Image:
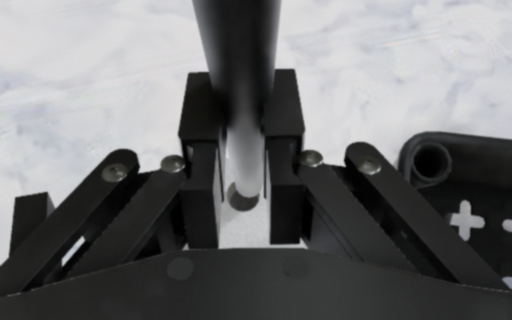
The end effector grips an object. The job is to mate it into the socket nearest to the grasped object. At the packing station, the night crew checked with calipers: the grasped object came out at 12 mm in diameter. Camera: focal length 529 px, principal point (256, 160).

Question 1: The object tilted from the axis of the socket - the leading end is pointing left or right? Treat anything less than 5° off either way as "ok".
ok

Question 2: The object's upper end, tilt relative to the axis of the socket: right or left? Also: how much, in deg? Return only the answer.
0°

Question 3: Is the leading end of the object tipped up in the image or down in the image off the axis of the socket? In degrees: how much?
0°

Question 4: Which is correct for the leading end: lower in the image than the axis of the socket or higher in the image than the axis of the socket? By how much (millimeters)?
3.1 mm higher

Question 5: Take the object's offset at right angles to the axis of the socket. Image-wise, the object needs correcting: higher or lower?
Lower

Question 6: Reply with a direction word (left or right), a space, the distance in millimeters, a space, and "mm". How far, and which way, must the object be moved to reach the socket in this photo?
left 2.8 mm

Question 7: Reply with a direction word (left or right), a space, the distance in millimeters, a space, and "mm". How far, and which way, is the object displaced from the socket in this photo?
right 2.8 mm

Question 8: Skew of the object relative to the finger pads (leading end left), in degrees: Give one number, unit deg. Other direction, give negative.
0

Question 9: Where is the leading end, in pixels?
(249, 184)

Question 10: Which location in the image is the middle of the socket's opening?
(243, 195)

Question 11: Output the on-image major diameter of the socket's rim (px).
34

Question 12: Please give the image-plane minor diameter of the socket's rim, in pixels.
33

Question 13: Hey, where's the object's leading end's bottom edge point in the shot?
(249, 197)

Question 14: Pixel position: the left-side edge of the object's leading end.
(235, 184)

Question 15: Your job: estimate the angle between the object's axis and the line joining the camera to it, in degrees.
9

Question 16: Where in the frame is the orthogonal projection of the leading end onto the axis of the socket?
(242, 191)

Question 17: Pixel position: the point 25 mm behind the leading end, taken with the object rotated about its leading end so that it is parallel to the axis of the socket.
(248, 175)

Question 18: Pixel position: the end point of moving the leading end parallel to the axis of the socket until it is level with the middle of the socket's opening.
(249, 188)
